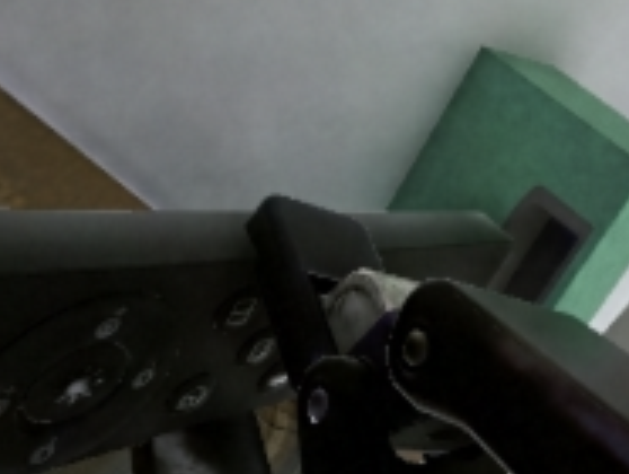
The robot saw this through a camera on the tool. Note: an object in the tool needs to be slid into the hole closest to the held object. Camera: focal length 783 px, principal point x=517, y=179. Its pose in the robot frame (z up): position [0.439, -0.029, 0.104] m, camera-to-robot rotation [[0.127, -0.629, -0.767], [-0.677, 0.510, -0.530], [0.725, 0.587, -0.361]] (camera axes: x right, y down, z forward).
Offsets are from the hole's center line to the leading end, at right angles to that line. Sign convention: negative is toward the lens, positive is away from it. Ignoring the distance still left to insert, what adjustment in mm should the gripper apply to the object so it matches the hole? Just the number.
-14.7
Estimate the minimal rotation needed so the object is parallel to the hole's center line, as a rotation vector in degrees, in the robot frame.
[2, -1, 2]
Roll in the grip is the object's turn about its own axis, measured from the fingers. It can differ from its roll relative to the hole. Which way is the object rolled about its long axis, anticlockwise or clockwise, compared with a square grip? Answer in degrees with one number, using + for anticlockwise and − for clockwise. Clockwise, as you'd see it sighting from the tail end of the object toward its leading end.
9
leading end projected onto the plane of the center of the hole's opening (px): x=464, y=280
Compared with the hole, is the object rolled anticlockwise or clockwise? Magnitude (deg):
1° anticlockwise
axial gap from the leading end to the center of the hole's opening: 2.0 mm
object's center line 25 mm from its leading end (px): x=407, y=288
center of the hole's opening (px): x=513, y=277
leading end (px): x=460, y=280
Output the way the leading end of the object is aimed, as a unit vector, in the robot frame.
[-0.65, -0.76, 0.03]
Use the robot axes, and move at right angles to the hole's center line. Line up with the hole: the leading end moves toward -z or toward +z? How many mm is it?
11.2 mm +z
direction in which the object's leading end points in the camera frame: [0.46, 0.04, 0.89]
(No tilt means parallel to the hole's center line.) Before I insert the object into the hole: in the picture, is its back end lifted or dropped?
Lifted
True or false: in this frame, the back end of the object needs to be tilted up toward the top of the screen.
False
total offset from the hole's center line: 14.9 mm
